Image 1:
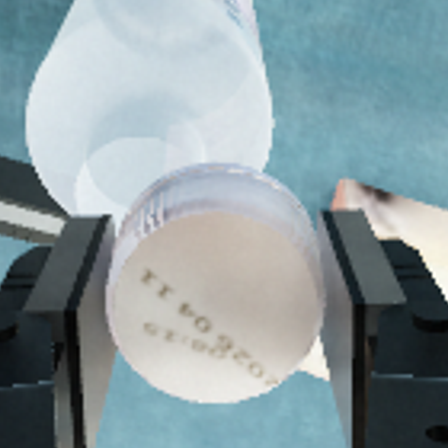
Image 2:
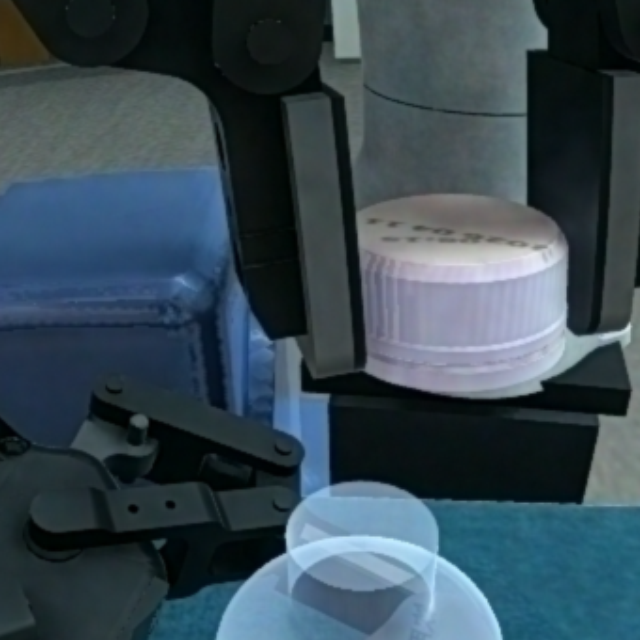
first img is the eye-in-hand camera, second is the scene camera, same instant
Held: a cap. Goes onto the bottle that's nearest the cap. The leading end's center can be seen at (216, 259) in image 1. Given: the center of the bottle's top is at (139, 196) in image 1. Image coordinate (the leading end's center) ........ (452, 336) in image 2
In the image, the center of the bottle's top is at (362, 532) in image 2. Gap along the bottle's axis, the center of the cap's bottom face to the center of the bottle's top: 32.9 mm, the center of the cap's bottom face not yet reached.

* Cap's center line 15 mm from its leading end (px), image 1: (216, 298)
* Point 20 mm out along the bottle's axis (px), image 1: (133, 245)
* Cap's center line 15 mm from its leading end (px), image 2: (451, 239)
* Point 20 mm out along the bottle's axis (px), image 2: (363, 436)
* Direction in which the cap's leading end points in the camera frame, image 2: [0.14, 0.80, 0.59]
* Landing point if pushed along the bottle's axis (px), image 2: (439, 503)
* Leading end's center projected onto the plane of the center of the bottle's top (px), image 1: (213, 176)

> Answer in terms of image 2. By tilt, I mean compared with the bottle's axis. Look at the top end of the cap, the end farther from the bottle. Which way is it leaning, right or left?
Left

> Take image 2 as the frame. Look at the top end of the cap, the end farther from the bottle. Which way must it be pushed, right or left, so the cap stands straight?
Right

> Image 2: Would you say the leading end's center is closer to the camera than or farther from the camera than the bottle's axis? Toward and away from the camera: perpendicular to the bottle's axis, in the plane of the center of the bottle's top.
Farther

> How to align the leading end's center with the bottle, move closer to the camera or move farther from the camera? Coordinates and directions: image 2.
Closer

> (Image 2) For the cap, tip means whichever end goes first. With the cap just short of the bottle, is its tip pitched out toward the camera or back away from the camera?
Out toward the camera

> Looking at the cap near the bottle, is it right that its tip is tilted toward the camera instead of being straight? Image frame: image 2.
Yes
